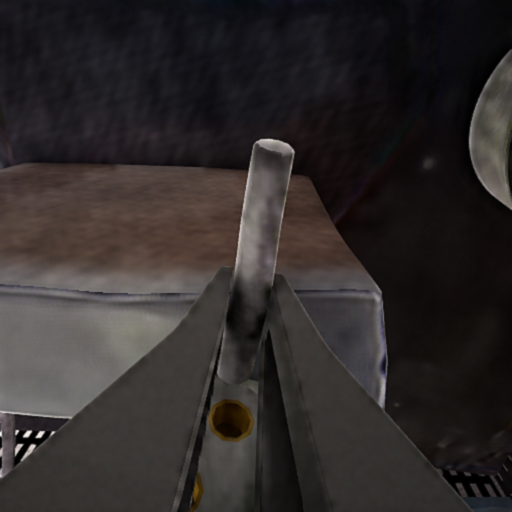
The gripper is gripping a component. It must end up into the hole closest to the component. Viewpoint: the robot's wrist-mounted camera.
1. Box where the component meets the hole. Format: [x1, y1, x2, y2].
[130, 260, 360, 490]
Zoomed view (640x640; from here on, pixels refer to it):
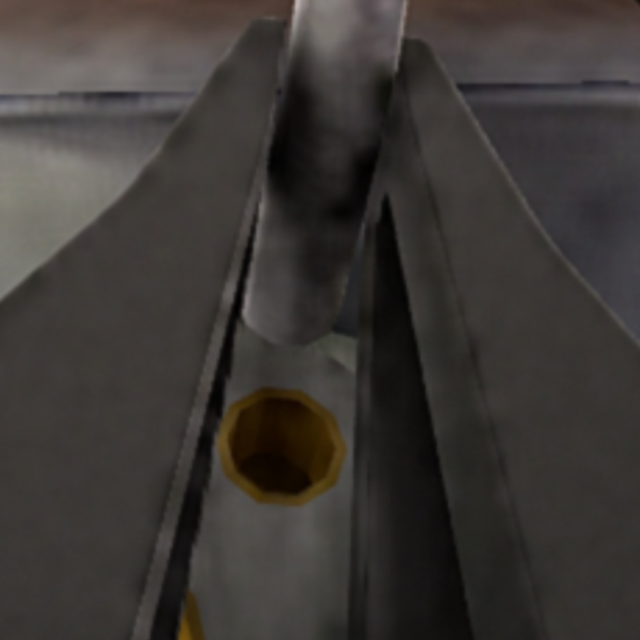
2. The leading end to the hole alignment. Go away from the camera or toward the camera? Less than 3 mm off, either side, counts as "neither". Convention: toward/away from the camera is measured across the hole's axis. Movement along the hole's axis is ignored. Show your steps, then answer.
Leading end at (288, 307), hole at (281, 444)
Gap along the axis ≈ 15.4 mm
Pushed straight in, it lands at (272, 380)
Its miss has a component of 59.4 px away from the camera
Scale that way ≈ 7.82 px/mm
Offset = 59.4 / 7.82 = 7.6 mm
Answer: toward
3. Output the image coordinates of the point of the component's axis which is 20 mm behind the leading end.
(312, 191)
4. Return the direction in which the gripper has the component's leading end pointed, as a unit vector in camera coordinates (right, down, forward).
[-0.16, 0.79, 0.60]
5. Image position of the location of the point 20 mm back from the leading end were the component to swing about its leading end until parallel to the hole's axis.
(313, 191)
